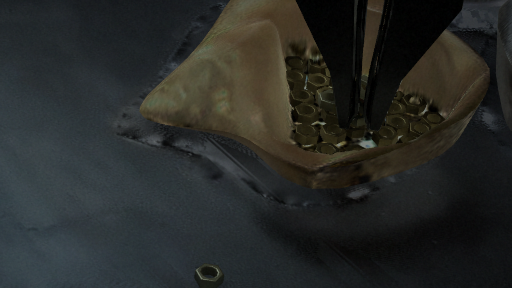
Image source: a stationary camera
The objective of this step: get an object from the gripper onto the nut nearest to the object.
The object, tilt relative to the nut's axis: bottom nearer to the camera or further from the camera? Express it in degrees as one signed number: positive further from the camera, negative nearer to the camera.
7
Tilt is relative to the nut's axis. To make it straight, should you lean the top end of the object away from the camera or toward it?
away
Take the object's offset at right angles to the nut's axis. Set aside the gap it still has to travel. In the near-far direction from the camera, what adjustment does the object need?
Move it farther from the camera.
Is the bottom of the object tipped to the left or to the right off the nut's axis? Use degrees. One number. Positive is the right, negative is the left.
3
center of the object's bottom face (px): [357, 118]
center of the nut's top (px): [354, 123]
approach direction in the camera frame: [-0.13, 0.78, 0.61]
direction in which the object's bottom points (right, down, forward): [-0.06, 0.71, 0.70]
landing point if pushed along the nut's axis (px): [355, 130]
